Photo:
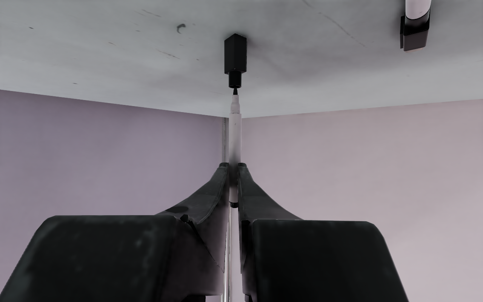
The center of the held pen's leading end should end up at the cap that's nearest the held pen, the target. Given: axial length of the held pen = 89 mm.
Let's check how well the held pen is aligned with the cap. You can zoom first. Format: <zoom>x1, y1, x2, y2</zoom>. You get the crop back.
<zoom>200, 50, 300, 150</zoom>
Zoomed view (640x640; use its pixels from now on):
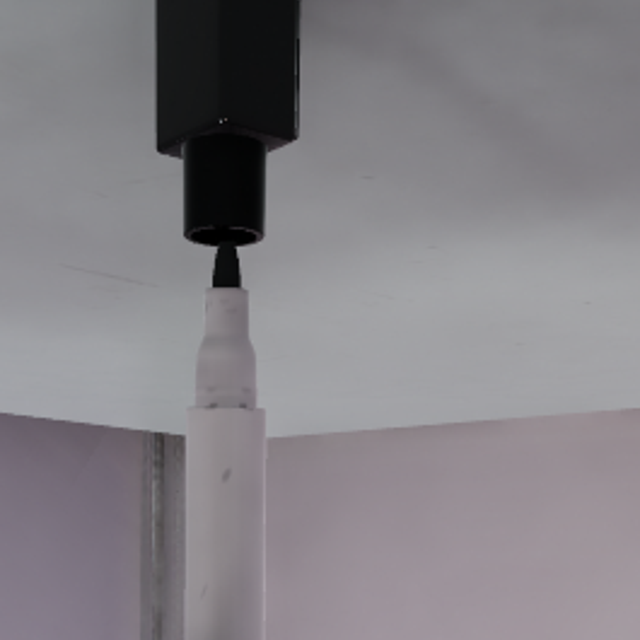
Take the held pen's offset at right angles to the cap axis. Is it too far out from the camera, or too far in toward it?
Too far in toward the camera, 2.9 mm.
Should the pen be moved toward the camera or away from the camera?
away from the camera
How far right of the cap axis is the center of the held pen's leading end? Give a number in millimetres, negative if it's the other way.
0.3
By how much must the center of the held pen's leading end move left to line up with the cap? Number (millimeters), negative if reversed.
0.3
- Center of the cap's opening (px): (224, 236)
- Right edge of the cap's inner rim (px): (257, 237)
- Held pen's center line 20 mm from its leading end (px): (225, 424)
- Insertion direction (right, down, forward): [0.01, -1.00, -0.06]
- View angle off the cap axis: 75°
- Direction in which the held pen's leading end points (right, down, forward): [0.01, -0.99, -0.16]
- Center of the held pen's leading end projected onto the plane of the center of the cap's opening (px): (227, 229)
